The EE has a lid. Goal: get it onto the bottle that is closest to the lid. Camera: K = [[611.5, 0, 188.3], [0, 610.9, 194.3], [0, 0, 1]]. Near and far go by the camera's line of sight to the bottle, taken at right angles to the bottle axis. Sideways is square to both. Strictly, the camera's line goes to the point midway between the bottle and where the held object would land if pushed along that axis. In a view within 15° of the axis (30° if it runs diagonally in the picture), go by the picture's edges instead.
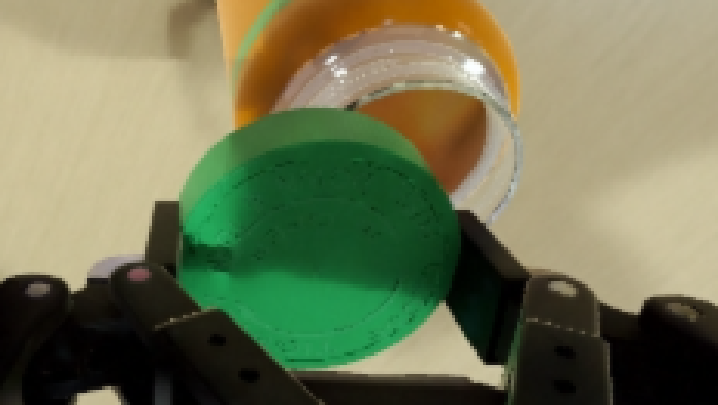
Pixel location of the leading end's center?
(304, 228)
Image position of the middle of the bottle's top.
(406, 185)
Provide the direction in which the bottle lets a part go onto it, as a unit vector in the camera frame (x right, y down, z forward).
[-0.01, -0.58, 0.81]
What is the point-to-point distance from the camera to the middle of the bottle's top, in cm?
17.6 cm
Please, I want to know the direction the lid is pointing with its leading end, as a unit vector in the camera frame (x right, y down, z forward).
[0.00, -0.52, 0.86]
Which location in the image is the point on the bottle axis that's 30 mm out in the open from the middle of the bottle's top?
(444, 258)
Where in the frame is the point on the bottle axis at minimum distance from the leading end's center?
(414, 201)
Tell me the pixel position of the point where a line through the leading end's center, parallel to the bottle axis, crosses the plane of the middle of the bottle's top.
(299, 211)
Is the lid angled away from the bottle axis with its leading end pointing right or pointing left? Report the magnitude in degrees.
Left, 1°
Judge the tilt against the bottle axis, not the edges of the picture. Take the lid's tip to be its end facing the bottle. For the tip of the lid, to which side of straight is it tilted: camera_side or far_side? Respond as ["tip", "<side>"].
["tip", "far_side"]
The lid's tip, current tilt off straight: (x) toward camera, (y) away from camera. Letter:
y
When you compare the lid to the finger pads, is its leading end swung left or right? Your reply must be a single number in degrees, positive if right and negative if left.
-1
